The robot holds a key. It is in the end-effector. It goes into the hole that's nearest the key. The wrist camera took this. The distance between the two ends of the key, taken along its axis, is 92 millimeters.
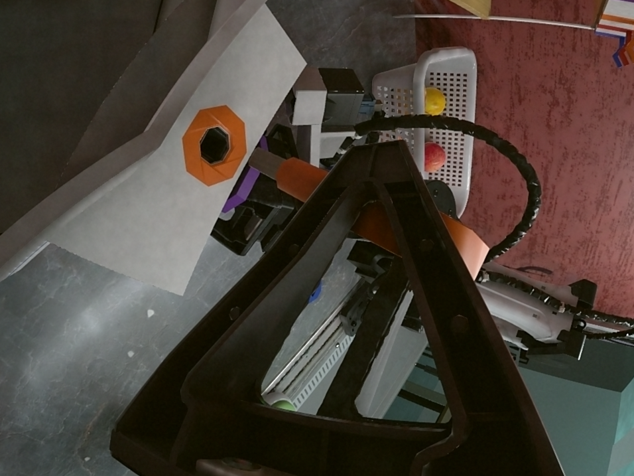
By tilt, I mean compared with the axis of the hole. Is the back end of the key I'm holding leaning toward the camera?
Yes.
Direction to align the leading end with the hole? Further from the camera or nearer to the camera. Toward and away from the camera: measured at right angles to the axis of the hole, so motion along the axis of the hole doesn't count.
Nearer
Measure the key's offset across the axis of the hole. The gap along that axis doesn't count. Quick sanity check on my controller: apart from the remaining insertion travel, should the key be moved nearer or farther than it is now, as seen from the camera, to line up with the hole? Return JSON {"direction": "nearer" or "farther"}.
{"direction": "nearer"}
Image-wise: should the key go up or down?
Up
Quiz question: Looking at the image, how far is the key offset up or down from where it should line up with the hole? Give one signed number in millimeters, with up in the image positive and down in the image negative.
-1.7 mm
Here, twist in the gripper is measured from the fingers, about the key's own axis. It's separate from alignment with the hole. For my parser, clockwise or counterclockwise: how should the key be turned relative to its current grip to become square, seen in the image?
clockwise
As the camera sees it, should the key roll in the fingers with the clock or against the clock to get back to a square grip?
with the clock
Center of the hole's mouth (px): (216, 145)
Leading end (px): (256, 157)
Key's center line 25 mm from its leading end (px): (294, 177)
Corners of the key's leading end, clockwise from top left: (254, 146), (265, 153), (258, 168), (246, 162)
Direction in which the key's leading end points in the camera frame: [-0.80, -0.34, 0.50]
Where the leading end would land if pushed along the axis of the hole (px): (229, 152)
